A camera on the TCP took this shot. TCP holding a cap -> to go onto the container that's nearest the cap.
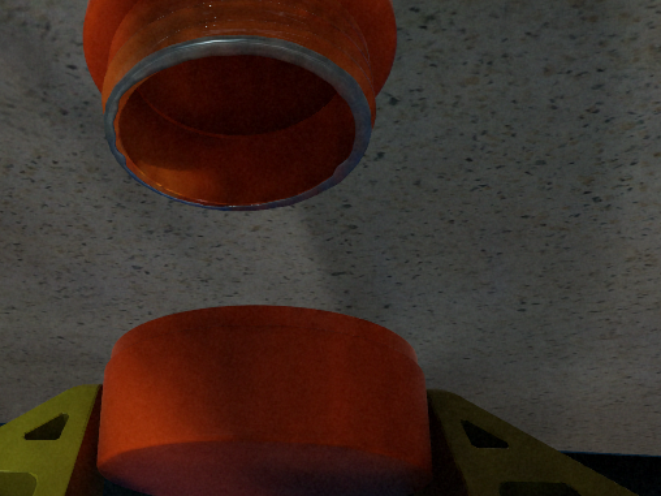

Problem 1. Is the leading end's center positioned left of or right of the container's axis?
right
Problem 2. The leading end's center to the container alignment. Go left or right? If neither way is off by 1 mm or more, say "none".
left
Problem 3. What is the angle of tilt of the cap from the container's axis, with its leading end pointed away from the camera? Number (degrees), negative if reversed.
-2
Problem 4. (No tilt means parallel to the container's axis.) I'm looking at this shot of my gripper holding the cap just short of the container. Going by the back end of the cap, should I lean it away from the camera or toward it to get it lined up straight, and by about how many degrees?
Toward the camera, 2°
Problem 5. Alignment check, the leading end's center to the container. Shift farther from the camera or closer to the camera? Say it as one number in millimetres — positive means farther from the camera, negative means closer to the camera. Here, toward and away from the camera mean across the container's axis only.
-27.5
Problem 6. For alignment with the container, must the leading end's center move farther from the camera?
no
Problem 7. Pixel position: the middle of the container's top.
(236, 140)
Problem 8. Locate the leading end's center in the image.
(262, 365)
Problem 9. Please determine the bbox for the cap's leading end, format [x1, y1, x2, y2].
[111, 304, 416, 408]
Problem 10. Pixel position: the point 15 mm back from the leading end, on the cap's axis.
(261, 459)
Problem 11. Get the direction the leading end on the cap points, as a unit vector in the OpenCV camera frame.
[0.04, -0.85, 0.53]
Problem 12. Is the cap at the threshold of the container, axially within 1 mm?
no
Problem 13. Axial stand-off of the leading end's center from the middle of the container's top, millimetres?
25.5 mm
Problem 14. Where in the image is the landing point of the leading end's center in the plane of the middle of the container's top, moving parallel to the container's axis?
(261, 233)
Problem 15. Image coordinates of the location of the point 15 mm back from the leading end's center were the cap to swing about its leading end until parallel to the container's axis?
(262, 458)
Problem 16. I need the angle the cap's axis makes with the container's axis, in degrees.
2°
